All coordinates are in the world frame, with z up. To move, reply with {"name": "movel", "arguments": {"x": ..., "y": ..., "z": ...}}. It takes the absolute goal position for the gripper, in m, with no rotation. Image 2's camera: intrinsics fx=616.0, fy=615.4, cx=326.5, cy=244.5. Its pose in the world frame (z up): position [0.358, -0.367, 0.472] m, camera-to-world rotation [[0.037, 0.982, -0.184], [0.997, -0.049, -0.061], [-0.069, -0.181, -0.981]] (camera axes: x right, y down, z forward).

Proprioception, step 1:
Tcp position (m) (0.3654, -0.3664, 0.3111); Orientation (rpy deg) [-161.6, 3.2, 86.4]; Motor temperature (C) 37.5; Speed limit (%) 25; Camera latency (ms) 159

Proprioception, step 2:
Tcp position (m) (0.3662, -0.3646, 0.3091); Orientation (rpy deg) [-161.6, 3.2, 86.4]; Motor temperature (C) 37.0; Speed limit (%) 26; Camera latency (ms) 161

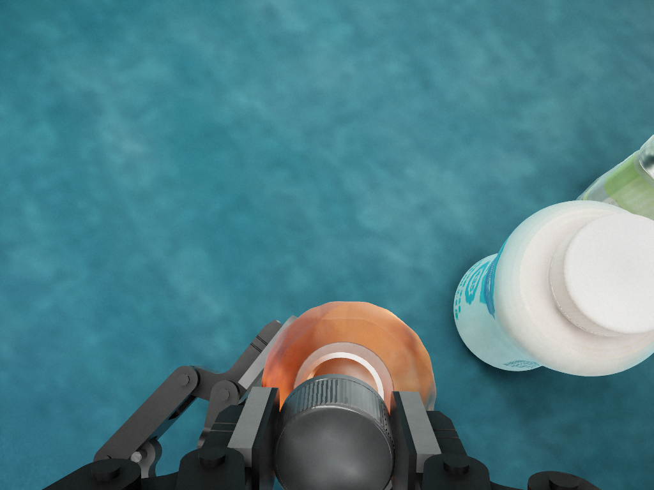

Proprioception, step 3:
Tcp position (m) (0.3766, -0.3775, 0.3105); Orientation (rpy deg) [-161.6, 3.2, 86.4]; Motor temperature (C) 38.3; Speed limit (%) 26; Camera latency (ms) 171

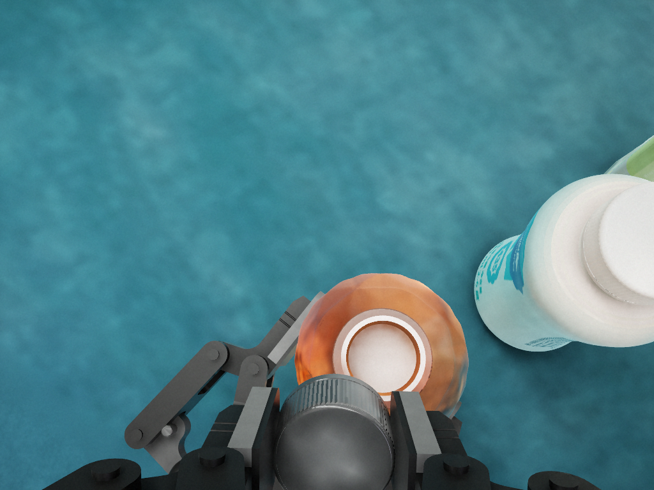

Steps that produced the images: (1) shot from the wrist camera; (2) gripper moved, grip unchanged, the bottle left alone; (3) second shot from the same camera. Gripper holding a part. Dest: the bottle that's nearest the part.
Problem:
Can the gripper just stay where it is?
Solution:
{"name": "movel", "arguments": {"x": 0.3766, "y": -0.3775, "z": 0.3105}}
